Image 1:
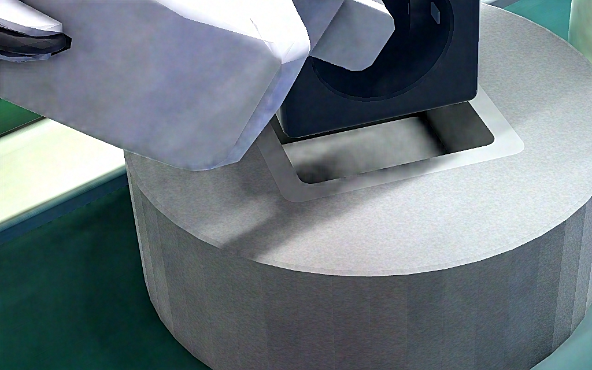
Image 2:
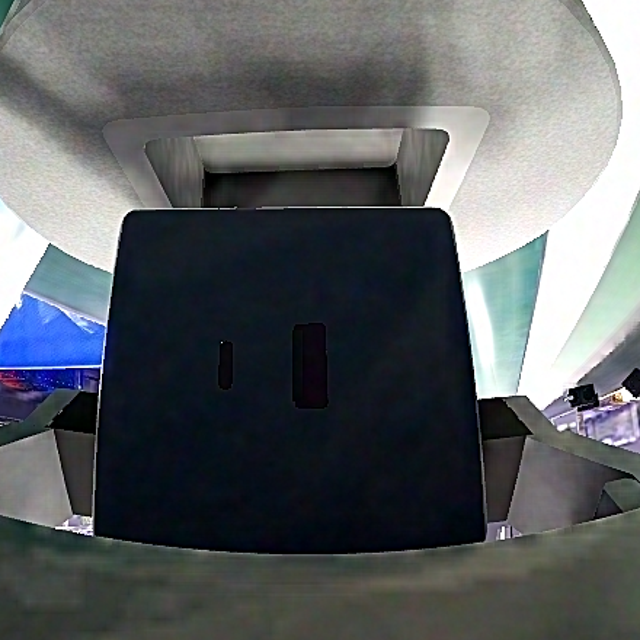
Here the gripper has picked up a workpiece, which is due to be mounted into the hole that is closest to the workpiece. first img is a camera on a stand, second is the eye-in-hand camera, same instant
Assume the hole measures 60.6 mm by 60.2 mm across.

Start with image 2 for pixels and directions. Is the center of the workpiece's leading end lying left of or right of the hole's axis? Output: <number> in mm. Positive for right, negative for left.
-3

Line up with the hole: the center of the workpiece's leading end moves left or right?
Right

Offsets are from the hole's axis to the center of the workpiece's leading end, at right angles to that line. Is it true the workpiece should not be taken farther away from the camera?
No

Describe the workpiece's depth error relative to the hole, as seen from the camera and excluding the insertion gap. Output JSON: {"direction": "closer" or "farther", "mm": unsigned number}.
{"direction": "closer", "mm": 4}

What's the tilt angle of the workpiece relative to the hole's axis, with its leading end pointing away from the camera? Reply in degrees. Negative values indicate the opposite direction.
2

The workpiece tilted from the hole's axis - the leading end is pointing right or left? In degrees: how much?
Right, 1 degree

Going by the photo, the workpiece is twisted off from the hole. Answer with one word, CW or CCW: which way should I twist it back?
CCW
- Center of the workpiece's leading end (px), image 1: (355, 71)
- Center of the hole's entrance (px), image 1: (367, 108)
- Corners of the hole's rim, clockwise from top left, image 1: (247, 77), (424, 41), (498, 142), (301, 186)
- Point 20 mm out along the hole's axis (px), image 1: (366, 53)
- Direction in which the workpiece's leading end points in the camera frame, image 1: [0.07, 0.77, 0.63]
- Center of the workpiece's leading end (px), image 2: (288, 264)
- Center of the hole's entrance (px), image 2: (299, 207)
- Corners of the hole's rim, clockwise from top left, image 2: (138, 139), (454, 127), (405, 252), (200, 259)
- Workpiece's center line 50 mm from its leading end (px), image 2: (290, 506)
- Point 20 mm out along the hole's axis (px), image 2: (302, 288)
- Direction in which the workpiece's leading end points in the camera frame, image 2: [-0.02, -0.87, 0.49]
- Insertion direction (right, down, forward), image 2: [-0.04, -0.89, 0.46]
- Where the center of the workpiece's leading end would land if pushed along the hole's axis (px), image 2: (286, 198)
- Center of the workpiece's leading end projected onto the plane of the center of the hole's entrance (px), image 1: (356, 116)
